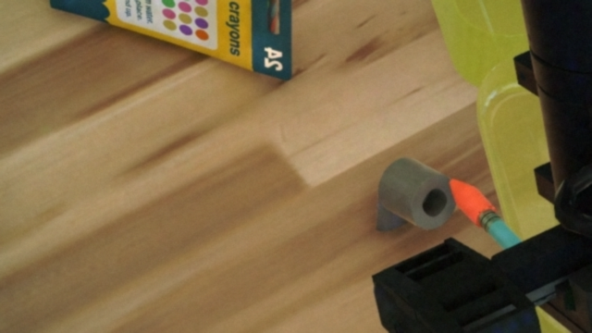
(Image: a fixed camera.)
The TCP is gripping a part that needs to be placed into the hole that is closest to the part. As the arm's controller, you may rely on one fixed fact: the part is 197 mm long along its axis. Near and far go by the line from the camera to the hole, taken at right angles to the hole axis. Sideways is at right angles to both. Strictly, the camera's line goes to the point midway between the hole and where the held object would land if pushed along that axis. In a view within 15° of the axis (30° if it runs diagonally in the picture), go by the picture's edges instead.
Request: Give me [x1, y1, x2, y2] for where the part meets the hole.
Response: [390, 100, 530, 240]
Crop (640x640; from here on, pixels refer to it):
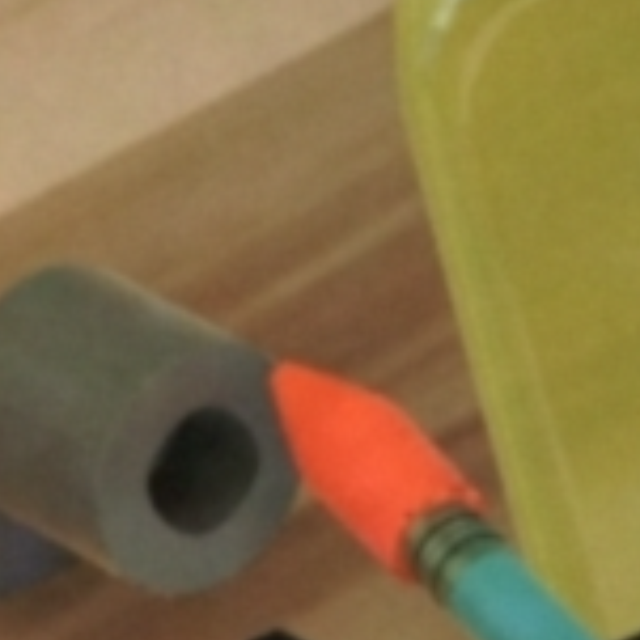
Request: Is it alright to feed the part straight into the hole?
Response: No. Tilt the part's back end 14 degrees toward the top of the picture, pivoting on its leading end. Move the part 10.0 mm toward the bottom of the picture. Then slide it straight in.
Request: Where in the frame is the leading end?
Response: (300, 392)
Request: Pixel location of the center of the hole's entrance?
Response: (203, 471)
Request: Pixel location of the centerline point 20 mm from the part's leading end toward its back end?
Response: (419, 518)
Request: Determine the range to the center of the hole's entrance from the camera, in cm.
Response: 84.2 cm
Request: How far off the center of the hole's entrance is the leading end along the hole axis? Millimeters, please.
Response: 6.3 mm
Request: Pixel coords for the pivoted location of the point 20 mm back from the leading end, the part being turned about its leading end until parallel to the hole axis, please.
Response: (445, 469)
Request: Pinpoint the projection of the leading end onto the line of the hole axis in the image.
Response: (247, 495)
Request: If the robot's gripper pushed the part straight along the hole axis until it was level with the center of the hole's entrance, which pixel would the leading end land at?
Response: (255, 368)
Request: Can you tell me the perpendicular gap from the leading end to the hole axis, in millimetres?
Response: 10.0 mm
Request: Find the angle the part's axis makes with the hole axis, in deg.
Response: 14 degrees
